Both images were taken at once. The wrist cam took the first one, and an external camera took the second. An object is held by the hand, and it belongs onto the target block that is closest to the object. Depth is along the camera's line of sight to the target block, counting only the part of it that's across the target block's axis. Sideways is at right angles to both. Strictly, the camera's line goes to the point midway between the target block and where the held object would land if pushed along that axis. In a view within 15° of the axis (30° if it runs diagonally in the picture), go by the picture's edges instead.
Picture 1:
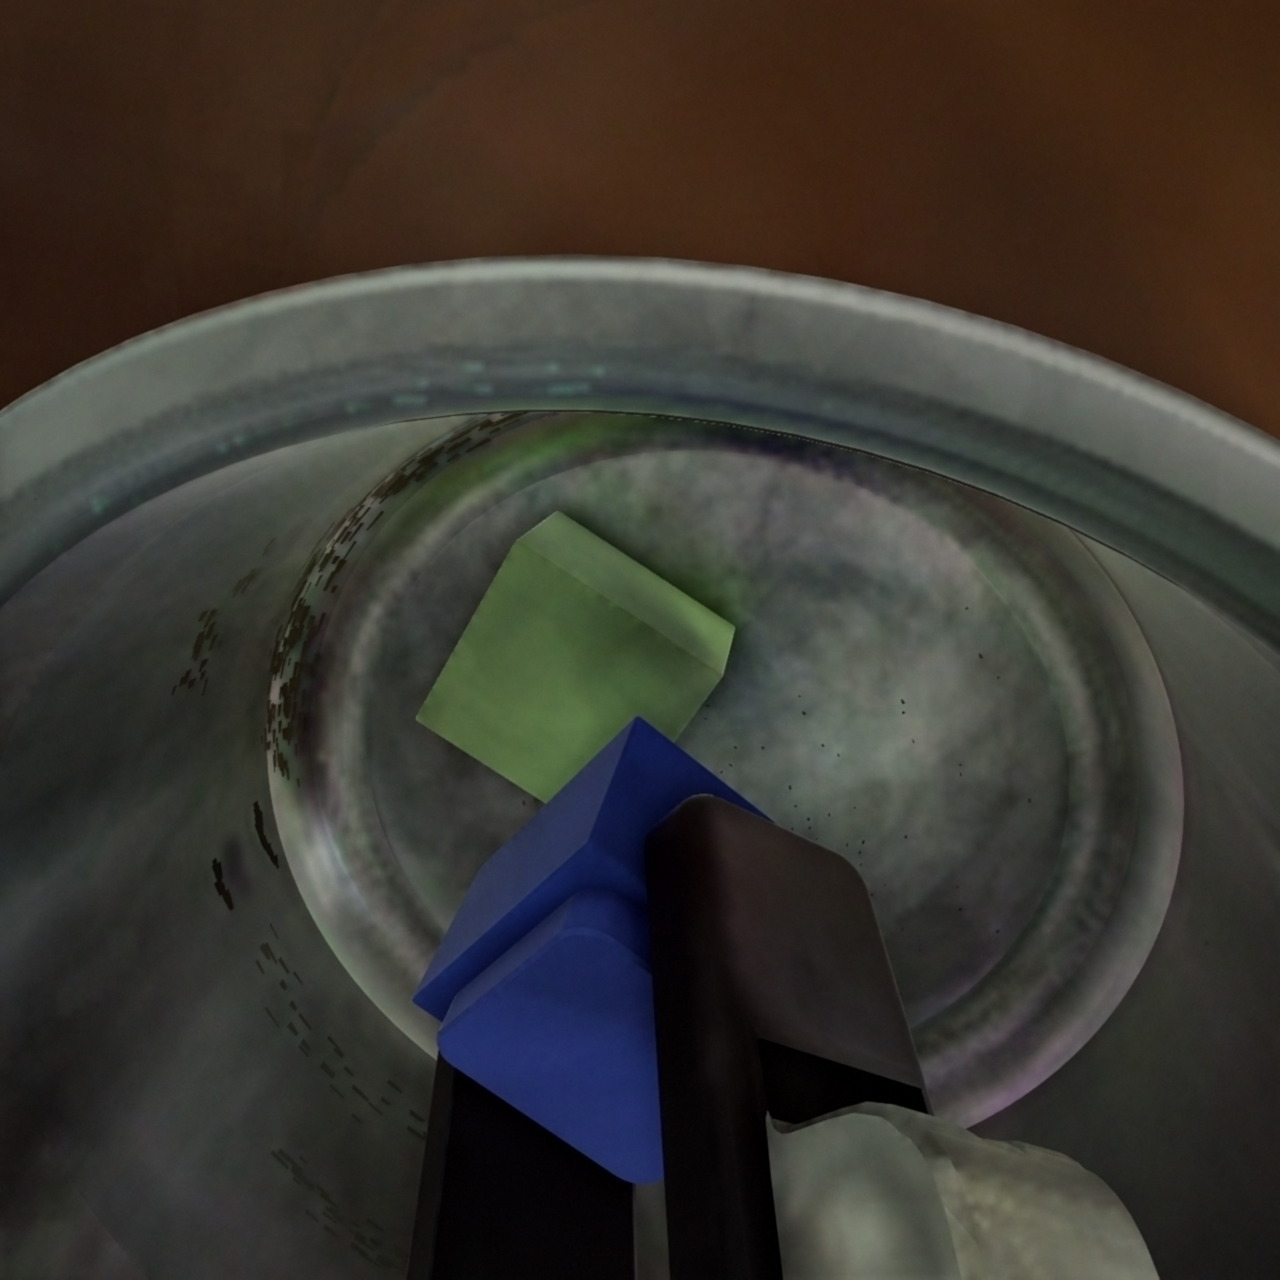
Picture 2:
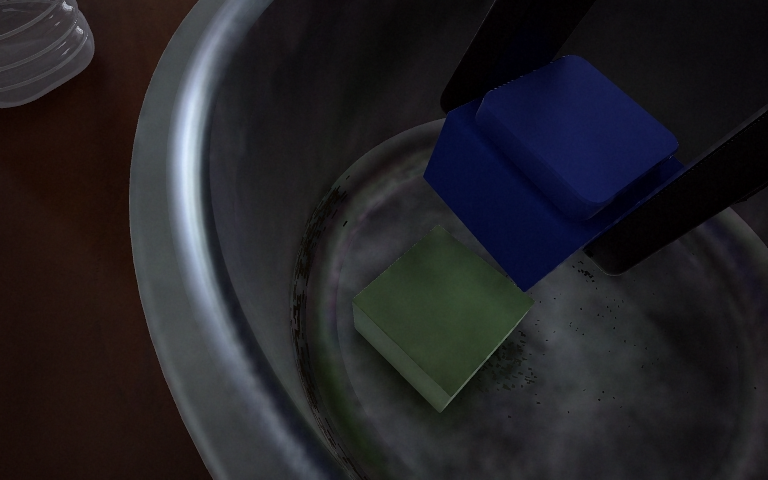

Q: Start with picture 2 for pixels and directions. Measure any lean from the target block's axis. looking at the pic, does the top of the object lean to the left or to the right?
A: right
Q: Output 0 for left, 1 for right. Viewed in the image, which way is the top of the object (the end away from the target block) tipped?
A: 1
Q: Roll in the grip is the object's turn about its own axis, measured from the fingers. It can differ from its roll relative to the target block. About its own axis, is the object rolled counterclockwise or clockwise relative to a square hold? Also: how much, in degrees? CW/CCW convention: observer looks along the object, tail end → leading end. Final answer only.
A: 1° clockwise
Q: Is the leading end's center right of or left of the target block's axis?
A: Right
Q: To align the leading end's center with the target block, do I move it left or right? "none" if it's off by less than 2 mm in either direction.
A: Left
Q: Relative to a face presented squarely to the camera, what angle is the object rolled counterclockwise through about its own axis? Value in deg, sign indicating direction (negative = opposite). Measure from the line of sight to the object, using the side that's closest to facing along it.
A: -15
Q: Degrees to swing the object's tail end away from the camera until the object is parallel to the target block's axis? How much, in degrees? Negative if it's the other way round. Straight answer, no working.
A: 0
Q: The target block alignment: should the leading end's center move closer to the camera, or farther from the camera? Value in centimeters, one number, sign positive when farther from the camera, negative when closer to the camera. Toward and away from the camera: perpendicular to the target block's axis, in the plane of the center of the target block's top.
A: -1.94
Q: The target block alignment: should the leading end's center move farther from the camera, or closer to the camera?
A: Closer
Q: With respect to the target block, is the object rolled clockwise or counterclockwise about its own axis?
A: Clockwise
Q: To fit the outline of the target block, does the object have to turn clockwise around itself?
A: No
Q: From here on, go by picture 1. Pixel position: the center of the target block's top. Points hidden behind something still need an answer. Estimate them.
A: [560, 699]
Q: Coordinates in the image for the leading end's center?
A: [662, 879]
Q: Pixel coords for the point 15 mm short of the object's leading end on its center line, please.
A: [633, 990]
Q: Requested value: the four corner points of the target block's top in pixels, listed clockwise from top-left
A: [514, 538], [725, 675], [601, 841], [411, 720]
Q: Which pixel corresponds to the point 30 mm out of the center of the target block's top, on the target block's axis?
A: [482, 822]
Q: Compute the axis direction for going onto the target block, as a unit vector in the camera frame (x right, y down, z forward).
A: [0.18, -0.35, 0.92]
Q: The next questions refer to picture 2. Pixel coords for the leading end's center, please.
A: [521, 198]
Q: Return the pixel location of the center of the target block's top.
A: [444, 300]
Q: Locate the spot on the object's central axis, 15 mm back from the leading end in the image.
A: [557, 154]
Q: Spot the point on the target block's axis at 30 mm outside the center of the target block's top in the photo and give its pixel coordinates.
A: [469, 230]
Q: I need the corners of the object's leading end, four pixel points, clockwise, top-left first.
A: [421, 177], [520, 124], [619, 219], [523, 293]
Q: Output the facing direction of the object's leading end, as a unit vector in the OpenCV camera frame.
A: [-0.15, 0.47, 0.87]
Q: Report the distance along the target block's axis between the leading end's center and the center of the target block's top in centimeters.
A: 2.14 cm
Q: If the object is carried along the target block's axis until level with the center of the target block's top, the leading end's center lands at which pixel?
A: [496, 250]
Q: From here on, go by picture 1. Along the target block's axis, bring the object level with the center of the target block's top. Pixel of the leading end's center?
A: [687, 782]
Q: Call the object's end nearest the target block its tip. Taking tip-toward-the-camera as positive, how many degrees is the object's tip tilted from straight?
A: 8 degrees
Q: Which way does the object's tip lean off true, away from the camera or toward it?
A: Toward
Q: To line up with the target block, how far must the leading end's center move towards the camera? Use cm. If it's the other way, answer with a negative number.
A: 0.41
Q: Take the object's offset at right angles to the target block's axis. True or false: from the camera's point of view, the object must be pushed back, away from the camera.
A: False
